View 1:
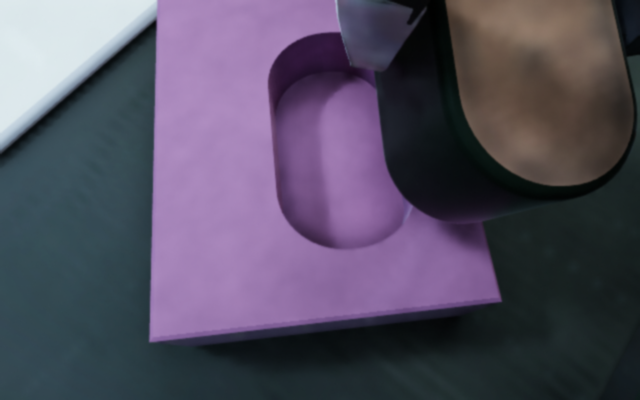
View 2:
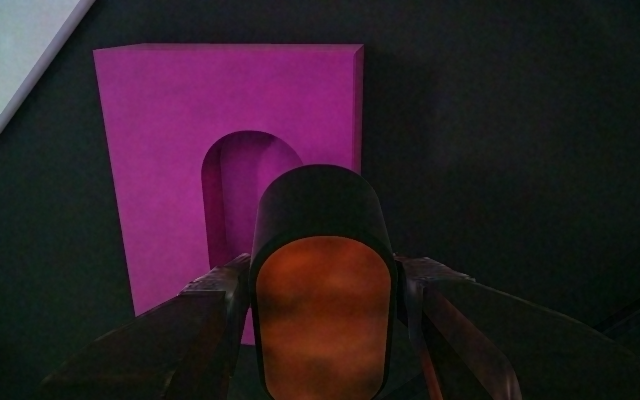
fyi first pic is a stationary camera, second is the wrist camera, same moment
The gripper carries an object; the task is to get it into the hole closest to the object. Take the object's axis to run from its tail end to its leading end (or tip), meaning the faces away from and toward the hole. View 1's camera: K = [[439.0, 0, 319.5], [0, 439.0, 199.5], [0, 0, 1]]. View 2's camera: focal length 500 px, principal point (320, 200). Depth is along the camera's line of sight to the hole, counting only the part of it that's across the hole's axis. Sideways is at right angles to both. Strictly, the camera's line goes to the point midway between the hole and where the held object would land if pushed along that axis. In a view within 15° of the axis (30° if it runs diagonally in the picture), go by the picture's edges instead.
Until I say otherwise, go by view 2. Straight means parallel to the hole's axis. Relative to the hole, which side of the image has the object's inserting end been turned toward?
Left
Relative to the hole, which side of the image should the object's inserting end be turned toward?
Right
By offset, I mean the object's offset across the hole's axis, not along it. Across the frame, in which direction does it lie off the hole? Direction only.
right
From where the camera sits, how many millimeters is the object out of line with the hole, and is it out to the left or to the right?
23.9 mm, to the right
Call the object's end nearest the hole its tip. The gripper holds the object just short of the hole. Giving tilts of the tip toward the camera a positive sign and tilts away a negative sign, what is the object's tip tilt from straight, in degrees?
+5°
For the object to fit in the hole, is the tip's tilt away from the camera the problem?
No
